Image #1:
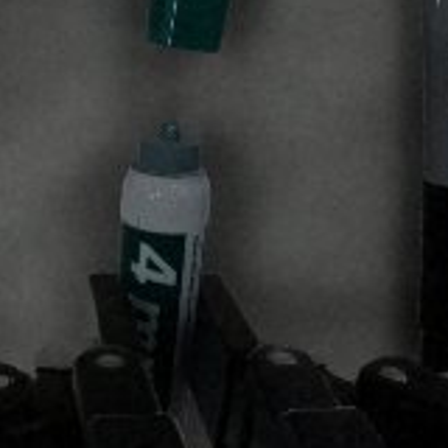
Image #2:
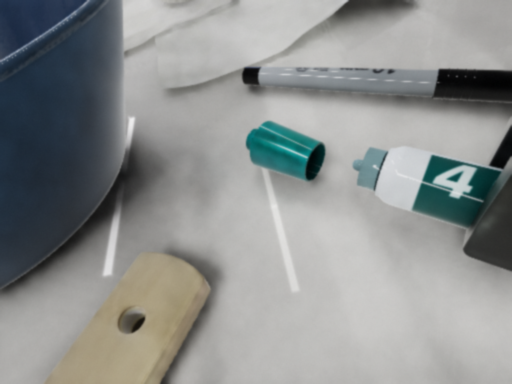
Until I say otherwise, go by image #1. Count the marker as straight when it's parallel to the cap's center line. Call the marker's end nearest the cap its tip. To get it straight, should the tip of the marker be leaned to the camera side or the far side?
Lean it 2° to the far side.
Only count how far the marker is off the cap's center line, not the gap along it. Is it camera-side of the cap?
Yes.
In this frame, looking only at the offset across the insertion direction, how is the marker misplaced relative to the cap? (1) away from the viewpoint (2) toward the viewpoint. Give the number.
2
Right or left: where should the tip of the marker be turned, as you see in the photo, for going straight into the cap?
right
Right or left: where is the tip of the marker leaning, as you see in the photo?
left
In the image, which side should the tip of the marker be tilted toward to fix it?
Right
